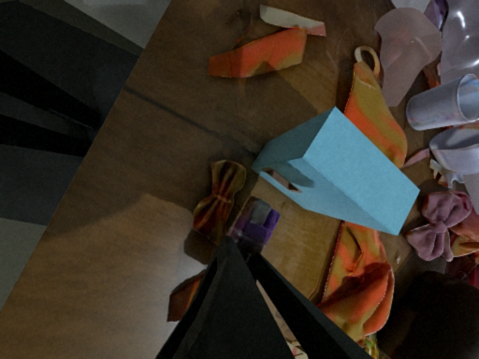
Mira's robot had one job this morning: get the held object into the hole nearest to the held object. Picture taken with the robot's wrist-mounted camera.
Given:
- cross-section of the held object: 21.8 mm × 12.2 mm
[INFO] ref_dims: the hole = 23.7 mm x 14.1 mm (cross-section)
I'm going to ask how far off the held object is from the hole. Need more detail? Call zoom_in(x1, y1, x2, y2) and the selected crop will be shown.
zoom_in(220, 150, 340, 270)
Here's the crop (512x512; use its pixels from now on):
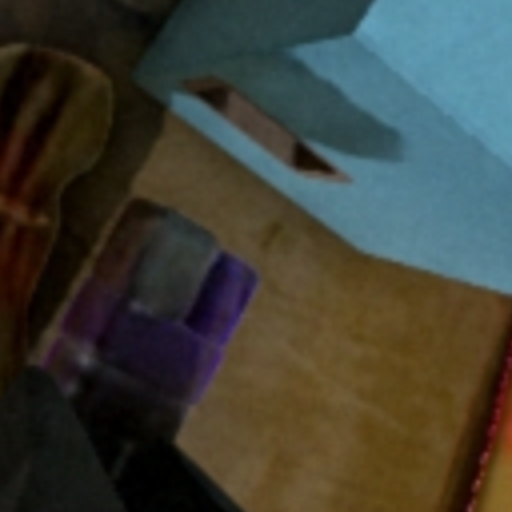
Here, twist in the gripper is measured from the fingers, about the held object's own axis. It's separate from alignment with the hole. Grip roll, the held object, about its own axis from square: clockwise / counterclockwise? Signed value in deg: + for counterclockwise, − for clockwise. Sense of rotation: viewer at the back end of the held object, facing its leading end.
-11
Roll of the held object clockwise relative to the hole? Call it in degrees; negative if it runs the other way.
12
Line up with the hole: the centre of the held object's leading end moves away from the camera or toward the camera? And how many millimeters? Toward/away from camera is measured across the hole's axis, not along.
Can't tell exactly from this view: probably between 1.0 mm toward and 9.0 mm away. I'd look again from closer, or from another side.
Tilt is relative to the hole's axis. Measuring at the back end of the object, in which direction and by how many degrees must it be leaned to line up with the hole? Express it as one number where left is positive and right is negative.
+4°
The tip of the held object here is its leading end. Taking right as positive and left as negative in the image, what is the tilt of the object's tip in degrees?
-4°
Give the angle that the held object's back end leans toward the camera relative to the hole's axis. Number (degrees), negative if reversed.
-1
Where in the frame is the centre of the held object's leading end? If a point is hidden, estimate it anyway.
[199, 228]
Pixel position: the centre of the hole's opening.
[263, 131]
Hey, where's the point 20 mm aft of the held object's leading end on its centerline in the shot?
[136, 346]
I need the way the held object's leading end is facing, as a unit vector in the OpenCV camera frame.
[0.49, -0.86, 0.14]
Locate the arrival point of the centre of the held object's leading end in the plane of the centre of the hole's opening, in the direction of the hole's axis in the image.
[266, 125]
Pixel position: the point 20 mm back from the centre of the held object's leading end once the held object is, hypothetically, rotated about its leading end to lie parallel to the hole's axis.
[127, 340]
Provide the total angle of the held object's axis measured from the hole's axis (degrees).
4
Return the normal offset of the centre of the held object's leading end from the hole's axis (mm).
4.1
